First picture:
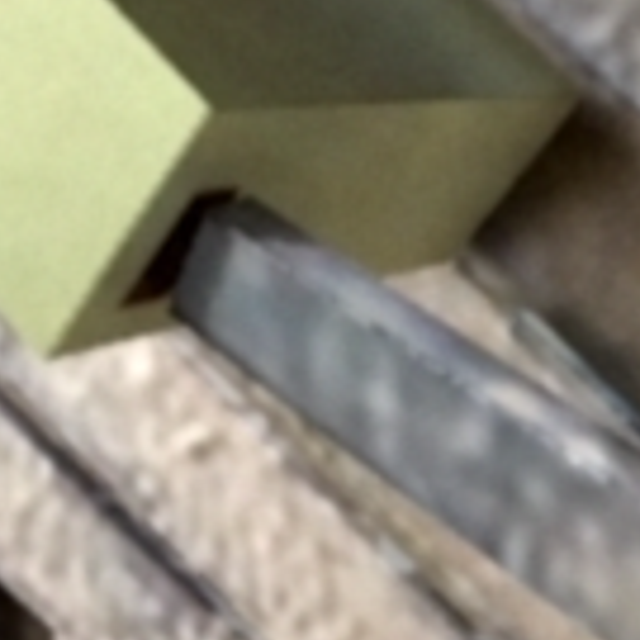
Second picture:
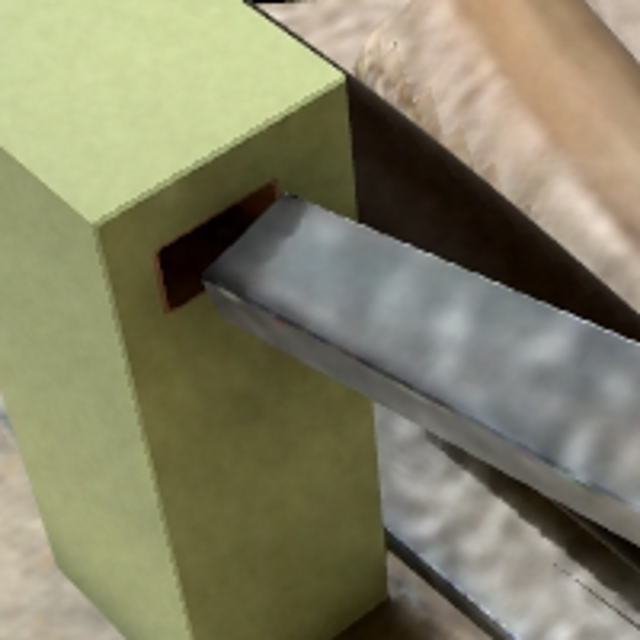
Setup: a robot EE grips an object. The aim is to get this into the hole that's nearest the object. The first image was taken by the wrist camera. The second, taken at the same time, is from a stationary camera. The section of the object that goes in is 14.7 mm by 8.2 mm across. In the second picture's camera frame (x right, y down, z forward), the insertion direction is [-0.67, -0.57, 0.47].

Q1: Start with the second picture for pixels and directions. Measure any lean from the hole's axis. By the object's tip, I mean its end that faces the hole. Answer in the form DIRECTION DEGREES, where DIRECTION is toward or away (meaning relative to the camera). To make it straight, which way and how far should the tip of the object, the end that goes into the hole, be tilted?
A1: away 4
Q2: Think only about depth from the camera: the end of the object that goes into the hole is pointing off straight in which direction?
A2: Toward the camera
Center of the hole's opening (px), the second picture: (221, 247)
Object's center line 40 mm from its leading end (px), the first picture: (500, 457)
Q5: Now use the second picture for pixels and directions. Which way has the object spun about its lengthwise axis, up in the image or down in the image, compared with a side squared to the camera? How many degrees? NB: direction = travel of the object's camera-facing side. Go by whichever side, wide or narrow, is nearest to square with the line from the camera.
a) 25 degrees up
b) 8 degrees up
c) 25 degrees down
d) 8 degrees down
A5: a
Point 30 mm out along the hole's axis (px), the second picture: (404, 397)
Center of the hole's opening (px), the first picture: (179, 247)
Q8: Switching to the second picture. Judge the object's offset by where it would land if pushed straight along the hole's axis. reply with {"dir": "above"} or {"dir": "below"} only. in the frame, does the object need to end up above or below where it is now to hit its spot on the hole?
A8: {"dir": "below"}
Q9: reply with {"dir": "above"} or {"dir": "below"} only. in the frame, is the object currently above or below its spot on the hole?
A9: {"dir": "above"}
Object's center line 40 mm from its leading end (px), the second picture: (555, 401)
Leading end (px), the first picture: (202, 250)
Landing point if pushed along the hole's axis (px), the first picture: (188, 235)
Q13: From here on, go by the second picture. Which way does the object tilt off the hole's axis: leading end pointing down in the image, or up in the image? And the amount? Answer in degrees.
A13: Down, 11 degrees
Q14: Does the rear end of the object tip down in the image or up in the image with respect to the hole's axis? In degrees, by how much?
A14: Up, 11 degrees
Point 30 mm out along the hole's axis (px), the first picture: (370, 446)
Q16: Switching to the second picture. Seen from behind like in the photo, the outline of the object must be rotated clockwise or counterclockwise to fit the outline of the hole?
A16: clockwise
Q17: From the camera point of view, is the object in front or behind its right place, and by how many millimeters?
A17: Behind, 1.0 mm
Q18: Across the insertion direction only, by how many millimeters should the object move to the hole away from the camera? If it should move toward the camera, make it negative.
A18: -1.0 mm
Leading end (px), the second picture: (246, 252)
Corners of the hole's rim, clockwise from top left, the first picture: (194, 193), (242, 187), (166, 297), (118, 308)
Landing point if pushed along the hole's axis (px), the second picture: (233, 241)
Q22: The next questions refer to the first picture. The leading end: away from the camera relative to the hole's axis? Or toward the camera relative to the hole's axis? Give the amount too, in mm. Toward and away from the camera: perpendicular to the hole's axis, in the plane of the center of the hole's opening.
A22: Toward, 0.5 mm
